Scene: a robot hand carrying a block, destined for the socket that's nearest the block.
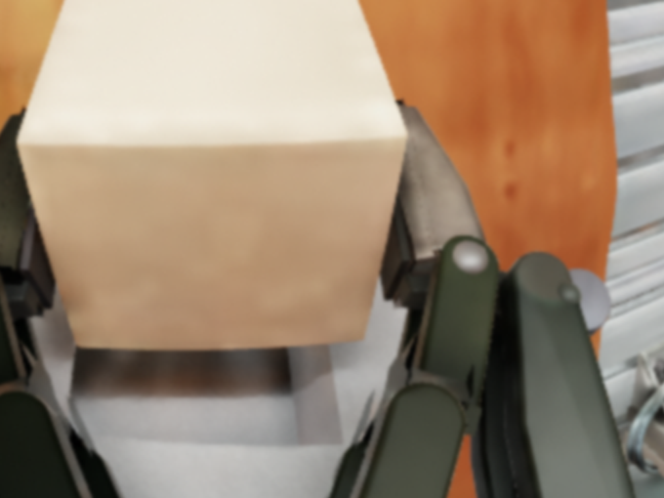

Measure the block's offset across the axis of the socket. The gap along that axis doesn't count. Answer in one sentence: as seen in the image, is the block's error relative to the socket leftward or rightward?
Its error is leftward.
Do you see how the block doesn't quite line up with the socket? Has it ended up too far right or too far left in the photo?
It's ended up too far left.
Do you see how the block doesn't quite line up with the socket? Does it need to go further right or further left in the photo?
It needs to go further right.
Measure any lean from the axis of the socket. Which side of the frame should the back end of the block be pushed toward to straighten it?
Right
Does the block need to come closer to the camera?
Yes.
